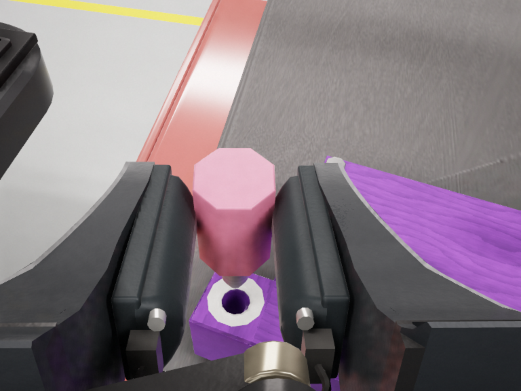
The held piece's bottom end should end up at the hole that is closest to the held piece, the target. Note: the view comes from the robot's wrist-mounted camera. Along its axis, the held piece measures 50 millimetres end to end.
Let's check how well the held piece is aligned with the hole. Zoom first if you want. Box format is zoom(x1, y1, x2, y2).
zoom(120, 190, 300, 370)
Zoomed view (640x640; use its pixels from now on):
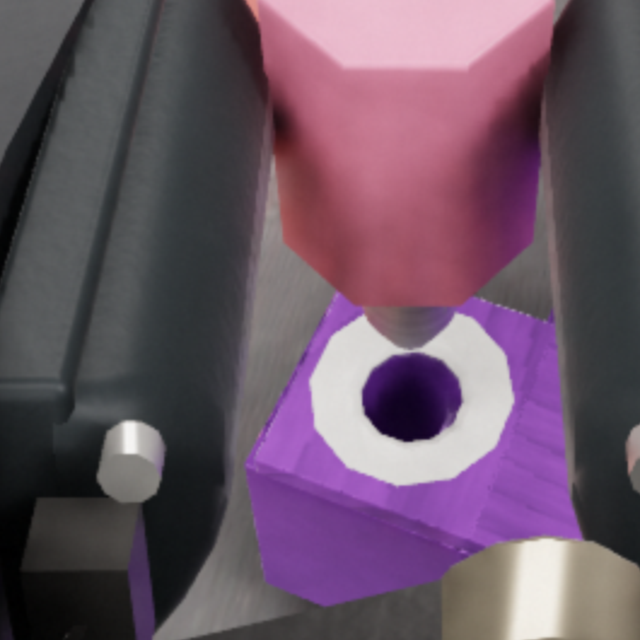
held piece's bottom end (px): (410, 329)
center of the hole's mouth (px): (411, 390)
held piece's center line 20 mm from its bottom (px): (409, 202)
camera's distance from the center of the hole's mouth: 17.7 cm
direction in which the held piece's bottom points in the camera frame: [-0.03, 0.63, 0.78]
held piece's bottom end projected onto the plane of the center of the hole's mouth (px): (411, 428)
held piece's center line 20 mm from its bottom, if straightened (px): (408, 200)
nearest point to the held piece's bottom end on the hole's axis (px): (410, 290)
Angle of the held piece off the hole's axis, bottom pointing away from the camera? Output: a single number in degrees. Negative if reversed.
+1
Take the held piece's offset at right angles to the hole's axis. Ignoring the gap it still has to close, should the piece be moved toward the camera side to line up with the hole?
No
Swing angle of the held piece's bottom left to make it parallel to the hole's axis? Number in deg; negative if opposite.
0
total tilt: 1°
